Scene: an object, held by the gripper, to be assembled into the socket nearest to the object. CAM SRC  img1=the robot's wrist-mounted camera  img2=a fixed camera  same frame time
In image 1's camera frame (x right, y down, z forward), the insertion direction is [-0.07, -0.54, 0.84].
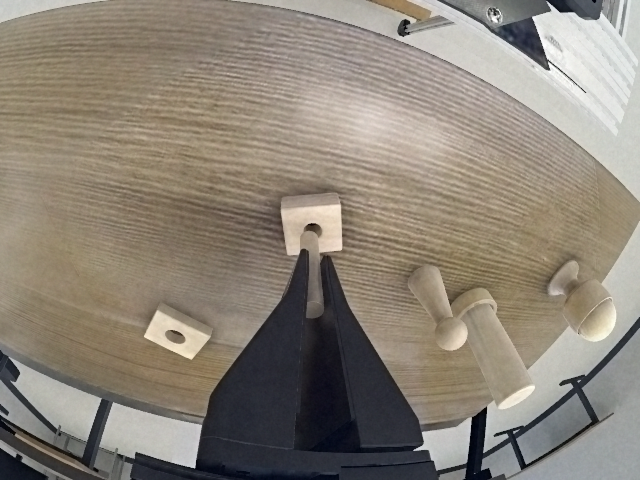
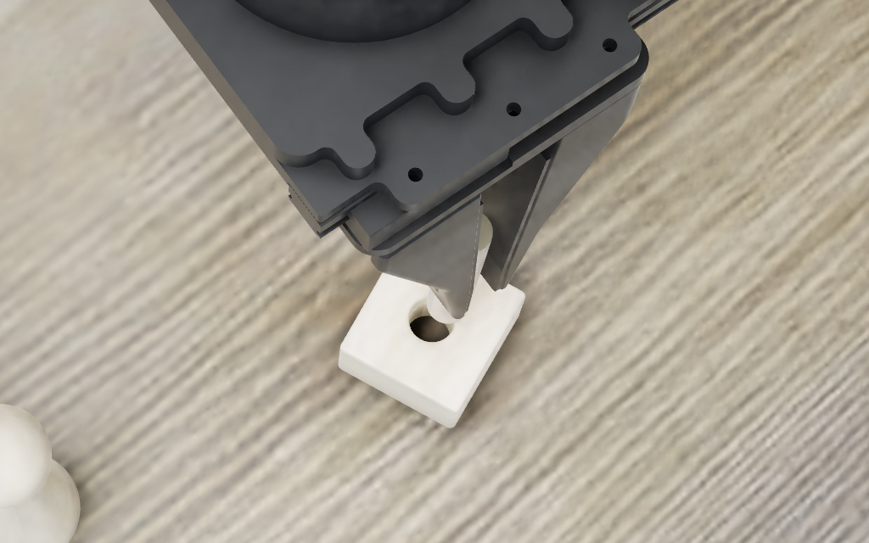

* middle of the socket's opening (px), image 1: (312, 231)
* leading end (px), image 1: (309, 237)
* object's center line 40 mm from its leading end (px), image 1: (311, 294)
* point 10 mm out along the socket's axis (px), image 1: (313, 242)
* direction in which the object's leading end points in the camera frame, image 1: [-0.05, -0.54, 0.84]
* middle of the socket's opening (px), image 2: (432, 319)
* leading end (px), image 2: (447, 304)
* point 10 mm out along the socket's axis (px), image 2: (435, 305)
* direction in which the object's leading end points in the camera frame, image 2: [-0.07, 0.30, 0.95]
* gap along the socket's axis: 8.5 mm
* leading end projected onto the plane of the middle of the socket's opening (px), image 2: (444, 315)
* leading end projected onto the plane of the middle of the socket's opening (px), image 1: (308, 229)

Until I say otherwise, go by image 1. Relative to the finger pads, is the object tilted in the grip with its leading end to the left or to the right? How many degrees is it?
0 degrees

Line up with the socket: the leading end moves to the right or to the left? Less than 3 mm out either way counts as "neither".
neither

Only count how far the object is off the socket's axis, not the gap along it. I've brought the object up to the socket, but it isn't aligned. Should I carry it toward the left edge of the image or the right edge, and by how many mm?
The right edge, 2.1 mm

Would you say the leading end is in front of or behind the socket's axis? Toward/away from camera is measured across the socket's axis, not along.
in front

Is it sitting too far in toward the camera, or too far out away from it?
Too far in toward the camera

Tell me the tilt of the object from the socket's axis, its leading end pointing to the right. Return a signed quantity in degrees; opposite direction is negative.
1

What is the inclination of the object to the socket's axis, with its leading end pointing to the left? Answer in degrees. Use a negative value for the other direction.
-1
